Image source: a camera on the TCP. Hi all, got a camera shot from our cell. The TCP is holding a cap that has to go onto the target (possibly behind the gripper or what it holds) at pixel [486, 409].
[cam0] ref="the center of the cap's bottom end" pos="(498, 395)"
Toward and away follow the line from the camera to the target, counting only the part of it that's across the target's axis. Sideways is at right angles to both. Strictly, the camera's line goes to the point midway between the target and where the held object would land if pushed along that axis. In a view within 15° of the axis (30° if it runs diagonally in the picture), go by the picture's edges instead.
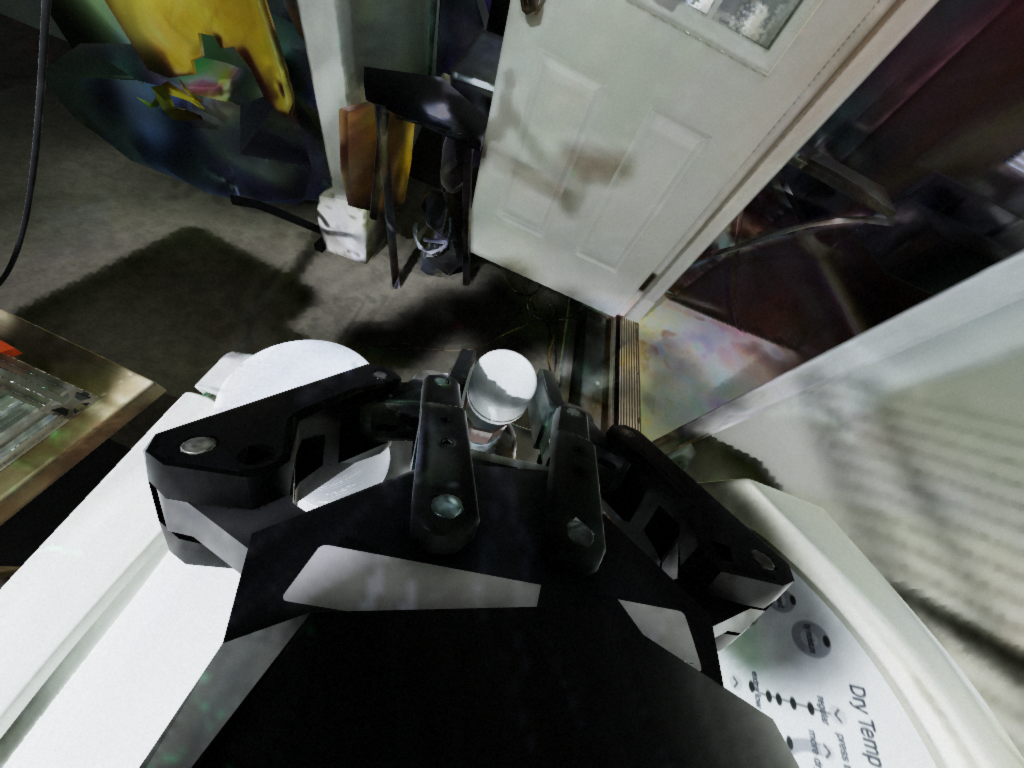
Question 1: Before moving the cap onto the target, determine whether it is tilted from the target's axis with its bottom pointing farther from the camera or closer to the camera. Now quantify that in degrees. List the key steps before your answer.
If it were straight, the cap would be seen about 30° from end-on
It's seen about 26° from end-on
Its back end leans 30 - 26 = 4° closer to the camera, so its bottom points farther from the camera
=> farther, 4°
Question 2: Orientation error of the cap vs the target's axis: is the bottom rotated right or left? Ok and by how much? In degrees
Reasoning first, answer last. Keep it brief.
Bottom at (498, 395)
20 mm back along its center line: (506, 377)
If it were straight, that would be at (508, 374)
The difference has a component of 0.7 px left
At about 2.25 px/mm, that's 0.7 / 2.25 = 0.3 mm
Its back end leans asin(0.3 / 20) = 1° that way, so its bottom points right
=> right, 1°
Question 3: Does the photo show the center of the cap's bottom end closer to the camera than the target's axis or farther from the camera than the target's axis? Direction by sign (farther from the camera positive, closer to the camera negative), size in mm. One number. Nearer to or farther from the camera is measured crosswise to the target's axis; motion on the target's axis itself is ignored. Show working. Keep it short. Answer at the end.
Bottom at (498, 395), target at (486, 409)
Gap along the axis ≈ 6.5 mm
Pushed straight on, it lands at (495, 400)
Its miss has a component of 11.6 px farther from the camera
Scale that way ≈ 1.74 px/mm
Offset = 11.6 / 1.74 = 6.7 mm
=> +6.7
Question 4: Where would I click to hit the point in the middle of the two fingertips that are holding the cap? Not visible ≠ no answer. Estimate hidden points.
(503, 377)
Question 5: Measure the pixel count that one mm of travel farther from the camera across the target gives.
1.8
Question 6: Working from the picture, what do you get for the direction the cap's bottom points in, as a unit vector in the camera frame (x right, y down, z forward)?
[-0.23, 0.42, 0.88]
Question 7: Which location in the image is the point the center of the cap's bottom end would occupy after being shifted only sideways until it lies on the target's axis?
(489, 403)
